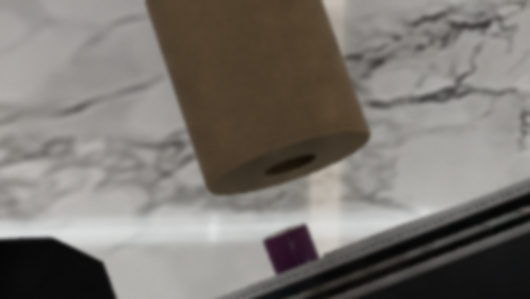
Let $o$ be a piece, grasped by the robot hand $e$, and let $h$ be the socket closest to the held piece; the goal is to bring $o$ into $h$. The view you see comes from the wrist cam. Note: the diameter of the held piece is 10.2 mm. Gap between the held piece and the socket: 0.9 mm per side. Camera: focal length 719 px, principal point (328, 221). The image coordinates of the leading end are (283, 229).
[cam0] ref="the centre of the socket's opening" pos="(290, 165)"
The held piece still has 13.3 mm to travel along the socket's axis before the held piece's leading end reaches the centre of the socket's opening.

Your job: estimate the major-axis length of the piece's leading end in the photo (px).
48 px
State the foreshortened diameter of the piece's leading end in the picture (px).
3 px
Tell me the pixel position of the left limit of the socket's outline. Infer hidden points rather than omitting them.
(264, 173)
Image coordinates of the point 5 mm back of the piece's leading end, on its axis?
(291, 251)
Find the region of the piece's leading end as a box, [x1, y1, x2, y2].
[261, 220, 305, 238]
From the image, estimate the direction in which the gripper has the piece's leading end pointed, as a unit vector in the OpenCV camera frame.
[-0.36, -0.93, -0.08]
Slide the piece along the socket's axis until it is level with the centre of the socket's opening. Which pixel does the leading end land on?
(263, 172)
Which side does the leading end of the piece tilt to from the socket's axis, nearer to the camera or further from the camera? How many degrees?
nearer, 11.2°
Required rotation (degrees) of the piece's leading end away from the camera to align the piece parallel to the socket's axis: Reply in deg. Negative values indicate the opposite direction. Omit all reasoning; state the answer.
11.2
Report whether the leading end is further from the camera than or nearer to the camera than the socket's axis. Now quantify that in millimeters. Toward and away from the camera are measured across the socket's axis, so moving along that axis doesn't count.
nearer, 2 mm
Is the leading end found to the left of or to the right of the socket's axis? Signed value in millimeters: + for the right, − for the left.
-6
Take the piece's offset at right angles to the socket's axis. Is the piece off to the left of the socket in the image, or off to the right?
It's off to the left.
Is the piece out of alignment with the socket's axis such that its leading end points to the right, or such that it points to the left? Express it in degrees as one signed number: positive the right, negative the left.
-2.5
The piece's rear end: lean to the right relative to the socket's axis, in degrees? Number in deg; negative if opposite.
2.5
